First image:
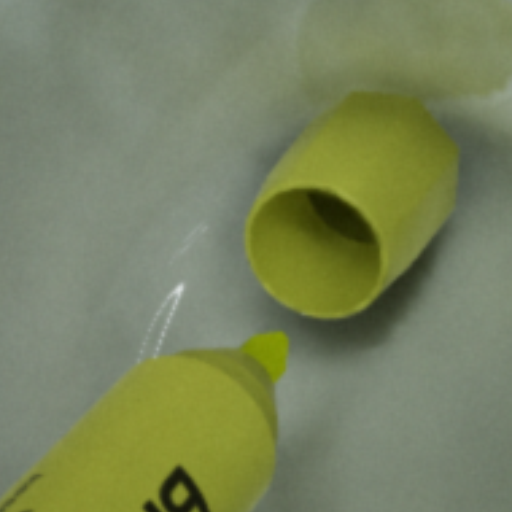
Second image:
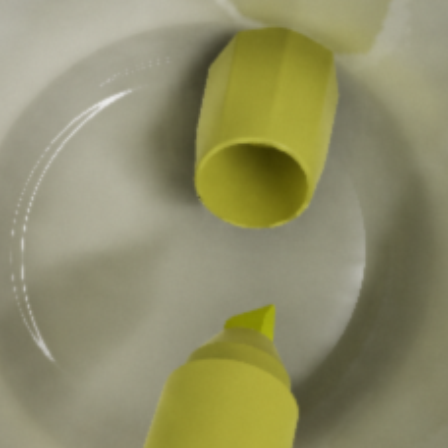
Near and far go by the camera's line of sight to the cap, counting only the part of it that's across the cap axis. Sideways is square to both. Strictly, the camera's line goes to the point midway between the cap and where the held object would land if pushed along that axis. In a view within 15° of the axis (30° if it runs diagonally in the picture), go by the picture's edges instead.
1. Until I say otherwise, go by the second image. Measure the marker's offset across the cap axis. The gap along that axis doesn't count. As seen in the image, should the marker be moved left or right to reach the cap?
Left
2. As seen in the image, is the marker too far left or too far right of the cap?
Too far right
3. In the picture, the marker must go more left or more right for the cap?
More left
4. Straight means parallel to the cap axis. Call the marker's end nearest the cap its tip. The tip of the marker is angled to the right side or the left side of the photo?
It is angled to the right side.
